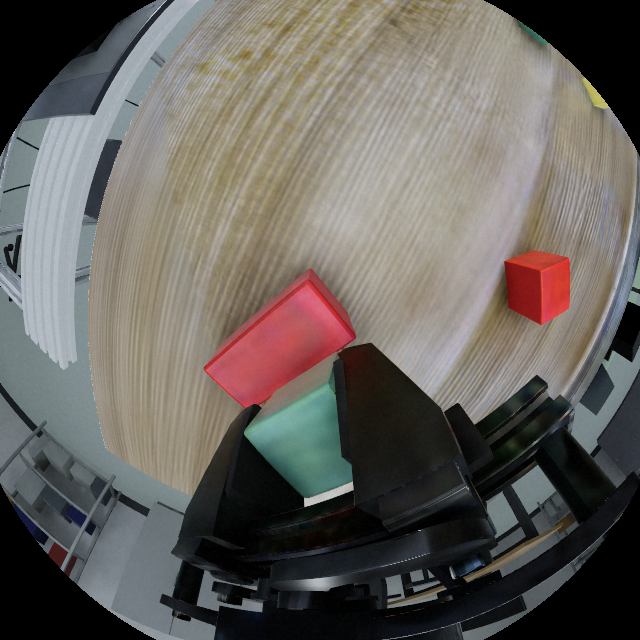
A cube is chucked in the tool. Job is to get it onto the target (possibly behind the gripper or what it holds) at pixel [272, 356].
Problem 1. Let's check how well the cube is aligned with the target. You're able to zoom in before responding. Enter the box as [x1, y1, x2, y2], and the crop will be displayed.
[170, 160, 530, 520]
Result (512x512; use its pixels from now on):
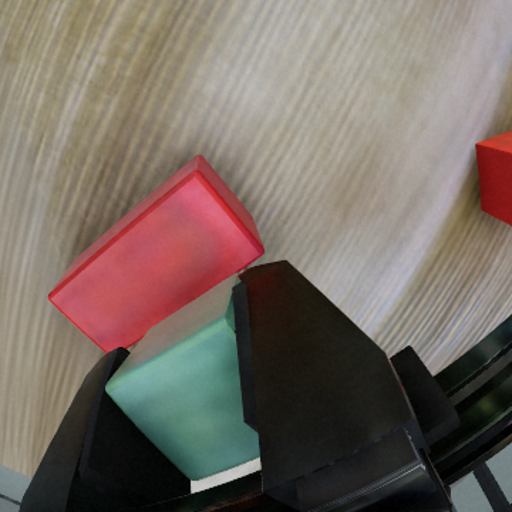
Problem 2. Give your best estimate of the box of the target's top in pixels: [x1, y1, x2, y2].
[44, 168, 267, 360]
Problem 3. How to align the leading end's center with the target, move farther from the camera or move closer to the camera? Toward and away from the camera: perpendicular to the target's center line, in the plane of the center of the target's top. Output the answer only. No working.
Closer
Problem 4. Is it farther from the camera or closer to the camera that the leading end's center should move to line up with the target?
Closer
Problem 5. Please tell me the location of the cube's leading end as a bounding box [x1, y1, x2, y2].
[148, 269, 303, 406]
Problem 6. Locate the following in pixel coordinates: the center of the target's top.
[146, 279]
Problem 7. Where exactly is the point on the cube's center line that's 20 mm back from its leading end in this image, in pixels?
[214, 386]
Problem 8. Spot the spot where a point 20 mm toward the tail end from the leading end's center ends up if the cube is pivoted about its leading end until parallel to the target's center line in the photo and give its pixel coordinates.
[229, 402]
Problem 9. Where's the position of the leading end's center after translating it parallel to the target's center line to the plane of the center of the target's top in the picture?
[223, 316]
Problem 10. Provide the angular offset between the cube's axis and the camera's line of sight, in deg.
27.4
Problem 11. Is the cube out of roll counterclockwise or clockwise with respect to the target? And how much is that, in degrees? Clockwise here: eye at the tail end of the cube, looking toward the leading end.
1.9° clockwise
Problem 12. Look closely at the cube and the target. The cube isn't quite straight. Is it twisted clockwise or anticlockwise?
clockwise
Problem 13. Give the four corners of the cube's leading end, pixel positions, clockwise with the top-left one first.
[148, 327], [239, 269], [303, 358], [213, 406]
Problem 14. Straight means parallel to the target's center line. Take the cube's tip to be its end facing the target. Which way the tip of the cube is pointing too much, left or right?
It points too much to the right.
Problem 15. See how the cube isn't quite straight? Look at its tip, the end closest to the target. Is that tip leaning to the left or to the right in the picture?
Right
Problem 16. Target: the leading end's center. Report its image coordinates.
[225, 344]
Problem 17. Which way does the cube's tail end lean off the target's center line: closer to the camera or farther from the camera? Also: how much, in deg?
11.1° closer
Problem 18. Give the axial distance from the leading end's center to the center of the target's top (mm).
13.0
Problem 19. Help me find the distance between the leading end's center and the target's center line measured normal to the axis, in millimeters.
24.5
